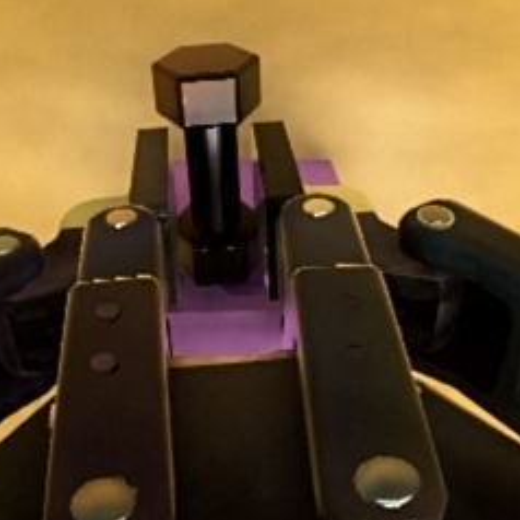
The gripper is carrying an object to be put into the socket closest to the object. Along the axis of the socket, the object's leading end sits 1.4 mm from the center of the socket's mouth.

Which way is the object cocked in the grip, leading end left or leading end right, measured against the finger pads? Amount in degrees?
right, 1°
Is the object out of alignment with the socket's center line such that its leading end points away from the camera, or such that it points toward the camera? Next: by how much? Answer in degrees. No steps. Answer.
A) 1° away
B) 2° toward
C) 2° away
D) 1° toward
C
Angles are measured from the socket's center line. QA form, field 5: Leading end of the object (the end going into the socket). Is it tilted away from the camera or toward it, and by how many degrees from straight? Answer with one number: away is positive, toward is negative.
2°
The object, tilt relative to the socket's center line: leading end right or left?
right
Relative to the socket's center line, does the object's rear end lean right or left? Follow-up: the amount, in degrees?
left, 4°
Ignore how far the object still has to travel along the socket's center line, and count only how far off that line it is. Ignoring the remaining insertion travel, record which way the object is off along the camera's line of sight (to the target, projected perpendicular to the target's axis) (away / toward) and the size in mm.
Toward, 2.8 mm
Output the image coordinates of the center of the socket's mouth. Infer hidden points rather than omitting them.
(256, 262)
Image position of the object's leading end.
(219, 263)
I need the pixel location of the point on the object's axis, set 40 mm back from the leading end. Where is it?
(208, 100)
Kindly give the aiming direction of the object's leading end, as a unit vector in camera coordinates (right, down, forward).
[0.06, 0.85, 0.52]
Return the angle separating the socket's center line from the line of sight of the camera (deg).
56°
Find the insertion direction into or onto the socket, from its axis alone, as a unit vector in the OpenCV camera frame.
[-0.01, 0.87, 0.50]
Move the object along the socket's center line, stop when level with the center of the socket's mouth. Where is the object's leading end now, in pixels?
(219, 268)
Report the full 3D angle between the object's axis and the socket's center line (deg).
5°
